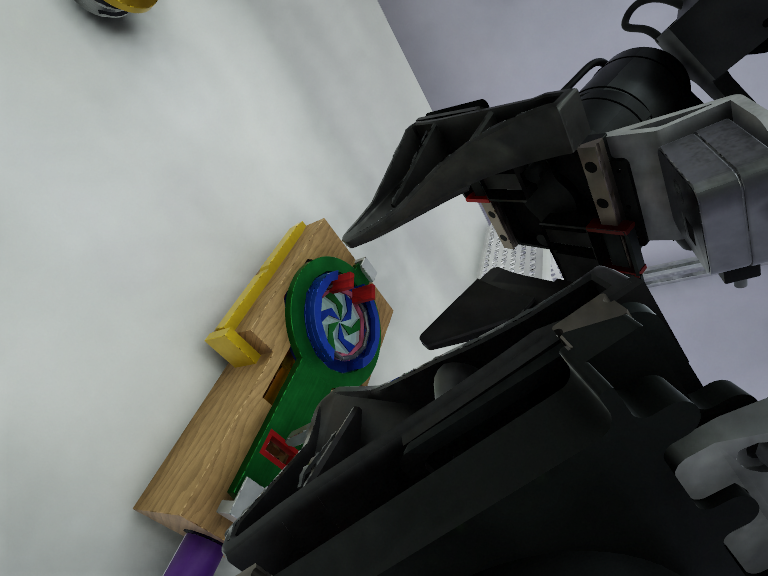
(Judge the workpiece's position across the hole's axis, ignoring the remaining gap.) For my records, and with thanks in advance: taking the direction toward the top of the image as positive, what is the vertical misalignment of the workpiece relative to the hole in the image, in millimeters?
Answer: +0.9 mm

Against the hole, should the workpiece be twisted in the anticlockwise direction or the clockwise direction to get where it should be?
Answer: anticlockwise

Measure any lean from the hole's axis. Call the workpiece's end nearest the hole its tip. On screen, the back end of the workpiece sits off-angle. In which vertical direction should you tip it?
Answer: Down

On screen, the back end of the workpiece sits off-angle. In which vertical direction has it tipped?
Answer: Up

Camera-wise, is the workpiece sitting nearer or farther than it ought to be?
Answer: nearer
